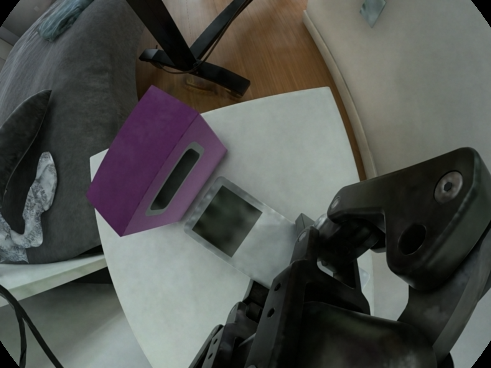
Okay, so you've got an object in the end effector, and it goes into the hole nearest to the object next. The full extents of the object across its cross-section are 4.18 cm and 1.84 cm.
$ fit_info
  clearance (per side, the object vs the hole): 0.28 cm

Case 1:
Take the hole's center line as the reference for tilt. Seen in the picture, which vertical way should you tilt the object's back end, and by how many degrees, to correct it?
Down, 2°
